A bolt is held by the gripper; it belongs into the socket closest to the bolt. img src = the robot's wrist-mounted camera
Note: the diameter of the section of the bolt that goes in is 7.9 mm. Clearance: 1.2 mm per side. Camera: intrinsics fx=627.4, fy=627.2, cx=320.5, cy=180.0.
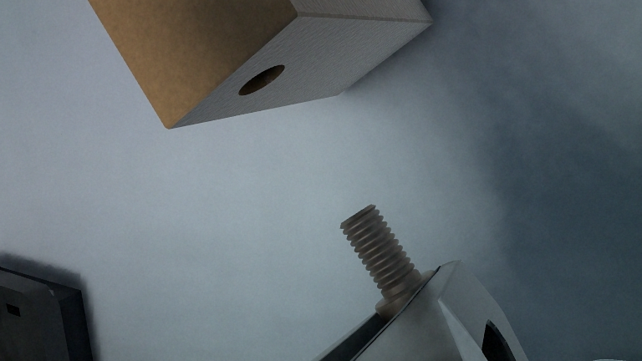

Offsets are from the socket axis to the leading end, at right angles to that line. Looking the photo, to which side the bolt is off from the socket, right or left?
Right
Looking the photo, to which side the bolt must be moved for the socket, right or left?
Left
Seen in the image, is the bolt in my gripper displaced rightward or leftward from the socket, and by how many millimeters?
Rightward, 1.7 mm
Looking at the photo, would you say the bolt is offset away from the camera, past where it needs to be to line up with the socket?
No
